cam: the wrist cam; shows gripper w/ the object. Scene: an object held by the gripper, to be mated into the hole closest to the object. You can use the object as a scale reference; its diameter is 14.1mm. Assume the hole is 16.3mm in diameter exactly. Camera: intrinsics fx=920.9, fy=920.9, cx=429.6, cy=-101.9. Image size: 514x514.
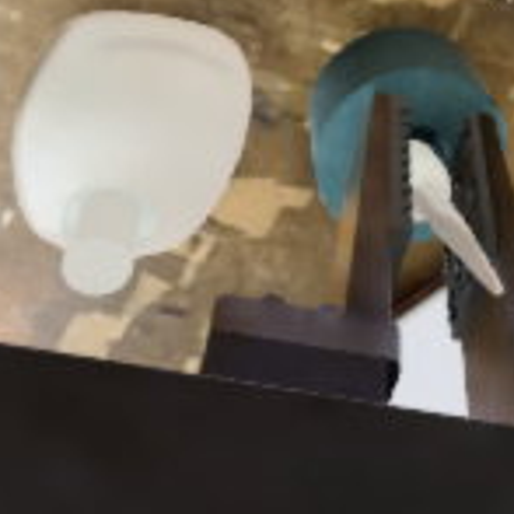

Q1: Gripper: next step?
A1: Swing the object's tail end 5° to the left and 20° further from the camera, pivoting on its leading end. Shift the object 2.1 mm to the right. Then push it straight in.
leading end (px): (407, 172)
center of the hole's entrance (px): (413, 159)
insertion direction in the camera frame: [-0.18, -0.26, 0.95]
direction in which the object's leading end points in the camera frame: [-0.18, 0.09, 0.98]
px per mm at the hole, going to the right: 4.5
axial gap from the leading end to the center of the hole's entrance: 5.4 mm
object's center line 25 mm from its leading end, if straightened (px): (428, 243)
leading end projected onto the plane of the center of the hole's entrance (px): (403, 159)
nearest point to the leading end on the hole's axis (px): (417, 172)
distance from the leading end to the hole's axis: 2.2 mm
